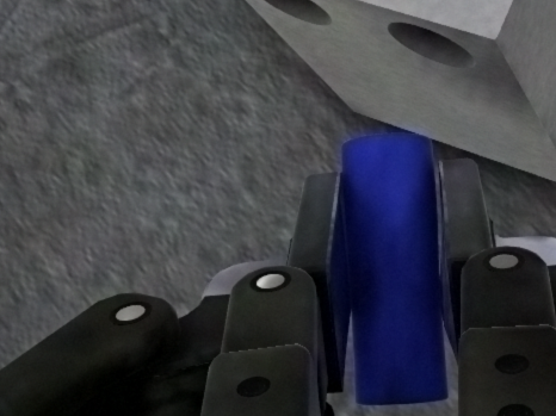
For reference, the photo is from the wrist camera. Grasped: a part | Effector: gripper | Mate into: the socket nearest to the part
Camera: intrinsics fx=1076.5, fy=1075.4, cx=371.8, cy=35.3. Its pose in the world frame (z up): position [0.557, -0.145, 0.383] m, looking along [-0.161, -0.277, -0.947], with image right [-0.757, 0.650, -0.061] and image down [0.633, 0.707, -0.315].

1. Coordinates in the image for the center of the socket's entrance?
(431, 45)
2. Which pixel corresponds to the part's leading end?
(386, 140)
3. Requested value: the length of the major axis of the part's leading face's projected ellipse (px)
91 px
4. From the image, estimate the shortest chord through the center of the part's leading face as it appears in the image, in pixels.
16 px
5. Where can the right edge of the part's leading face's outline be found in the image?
(431, 138)
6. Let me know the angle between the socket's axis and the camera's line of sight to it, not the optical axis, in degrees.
74 degrees
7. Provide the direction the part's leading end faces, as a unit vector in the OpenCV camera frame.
[-0.06, -0.96, 0.27]
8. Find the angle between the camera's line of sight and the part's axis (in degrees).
80 degrees
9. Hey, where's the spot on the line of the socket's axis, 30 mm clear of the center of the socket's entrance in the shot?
(365, 191)
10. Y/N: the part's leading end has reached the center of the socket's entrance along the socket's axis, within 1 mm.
No
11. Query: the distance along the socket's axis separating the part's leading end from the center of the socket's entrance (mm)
20.0 mm
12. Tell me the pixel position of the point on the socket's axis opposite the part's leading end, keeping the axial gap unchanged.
(388, 141)
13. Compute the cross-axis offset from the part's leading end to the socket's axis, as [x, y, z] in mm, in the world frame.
[-0.1, 0.3, -0.2]
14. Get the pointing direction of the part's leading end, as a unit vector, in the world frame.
[-0.61, -0.79, 0.05]
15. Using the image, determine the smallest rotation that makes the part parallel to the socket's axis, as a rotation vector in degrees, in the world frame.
[1, -3, -27]
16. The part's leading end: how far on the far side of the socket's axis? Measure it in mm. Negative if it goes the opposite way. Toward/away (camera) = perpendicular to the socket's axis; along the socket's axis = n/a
-0.2
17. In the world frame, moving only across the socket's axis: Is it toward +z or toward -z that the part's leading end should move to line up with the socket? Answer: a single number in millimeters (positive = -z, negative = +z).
0.2
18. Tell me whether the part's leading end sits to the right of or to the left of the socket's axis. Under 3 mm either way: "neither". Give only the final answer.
neither
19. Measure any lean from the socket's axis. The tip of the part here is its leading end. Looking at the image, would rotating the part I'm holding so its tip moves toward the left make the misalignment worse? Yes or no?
Yes
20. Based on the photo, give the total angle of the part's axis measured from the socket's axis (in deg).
27 degrees
